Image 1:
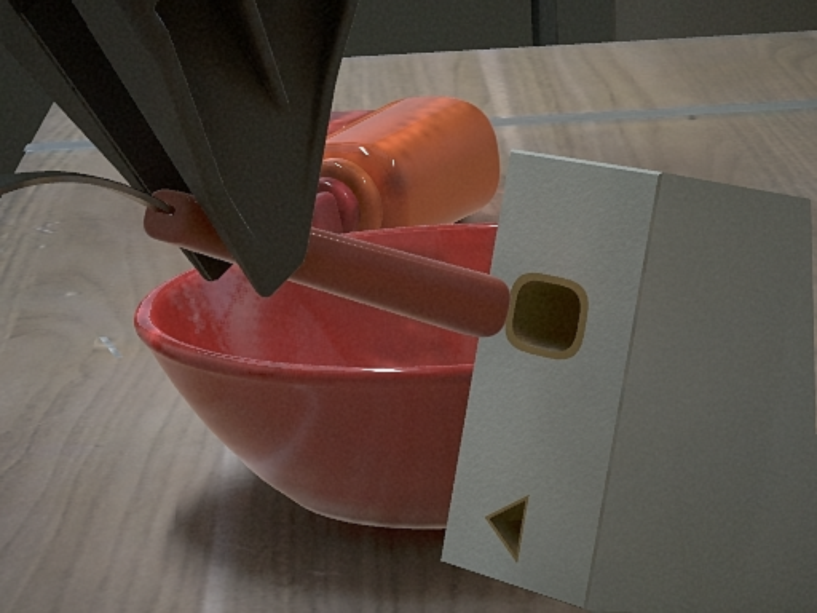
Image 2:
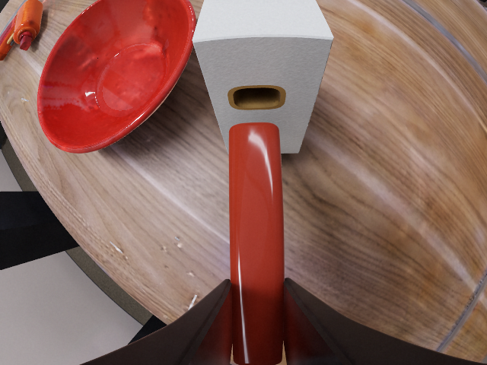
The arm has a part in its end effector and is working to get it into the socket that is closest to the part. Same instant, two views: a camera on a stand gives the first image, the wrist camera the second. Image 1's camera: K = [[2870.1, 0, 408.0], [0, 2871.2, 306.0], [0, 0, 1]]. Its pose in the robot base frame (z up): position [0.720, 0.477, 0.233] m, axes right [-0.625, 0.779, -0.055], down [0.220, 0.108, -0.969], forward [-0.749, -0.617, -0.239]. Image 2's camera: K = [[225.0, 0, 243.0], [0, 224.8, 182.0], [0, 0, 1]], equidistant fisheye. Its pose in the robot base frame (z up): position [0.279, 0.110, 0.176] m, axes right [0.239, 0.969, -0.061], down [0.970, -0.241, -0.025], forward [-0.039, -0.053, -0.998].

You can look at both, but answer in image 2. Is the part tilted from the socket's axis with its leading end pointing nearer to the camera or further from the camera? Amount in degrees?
further, 6 deg
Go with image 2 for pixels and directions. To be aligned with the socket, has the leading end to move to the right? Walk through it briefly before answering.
Leading end at [254, 128], socket at [256, 98]
Gap along the axis ≈ 15.9 mm
Pushed straight in, it lands at [253, 98]
Its miss has a component of 3.5 px to the left
Scale that way ≈ 2.24 px/mm
Offset = 3.5 / 2.24 = 1.6 mm
=> yes
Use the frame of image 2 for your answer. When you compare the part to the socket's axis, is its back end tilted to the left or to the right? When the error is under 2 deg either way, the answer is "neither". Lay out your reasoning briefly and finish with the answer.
Leading end at [254, 128]
50 mm back along its center line: [257, 254]
If it were straight, that would be at [255, 255]
The difference has a component of 2.4 px to the right
At about 2.99 px/mm, that's 2.4 / 2.99 = 0.8 mm
Its back end leans asin(0.8 / 50) = 1° that way, so its leading end points to the left
=> neither
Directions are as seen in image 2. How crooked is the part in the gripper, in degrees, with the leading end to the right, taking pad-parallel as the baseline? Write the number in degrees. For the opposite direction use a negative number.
0
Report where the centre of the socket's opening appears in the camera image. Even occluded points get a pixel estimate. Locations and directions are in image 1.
[546, 315]
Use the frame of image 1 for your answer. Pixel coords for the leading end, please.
[485, 307]
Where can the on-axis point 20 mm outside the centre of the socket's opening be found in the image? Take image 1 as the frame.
[475, 306]
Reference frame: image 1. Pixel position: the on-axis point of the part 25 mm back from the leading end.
[398, 283]
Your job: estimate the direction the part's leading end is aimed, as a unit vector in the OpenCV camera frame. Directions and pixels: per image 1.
[0.74, 0.20, 0.65]
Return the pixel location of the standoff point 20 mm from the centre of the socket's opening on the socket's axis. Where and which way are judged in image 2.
[258, 136]
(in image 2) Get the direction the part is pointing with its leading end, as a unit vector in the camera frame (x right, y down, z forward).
[0.00, -0.91, 0.41]
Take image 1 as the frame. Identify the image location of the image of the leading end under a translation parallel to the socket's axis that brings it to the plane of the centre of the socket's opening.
[541, 314]
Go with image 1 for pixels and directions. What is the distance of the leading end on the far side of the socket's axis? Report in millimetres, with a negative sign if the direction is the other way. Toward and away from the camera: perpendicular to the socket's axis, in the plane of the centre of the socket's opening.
1.6
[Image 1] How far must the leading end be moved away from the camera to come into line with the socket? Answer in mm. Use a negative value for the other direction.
-1.6
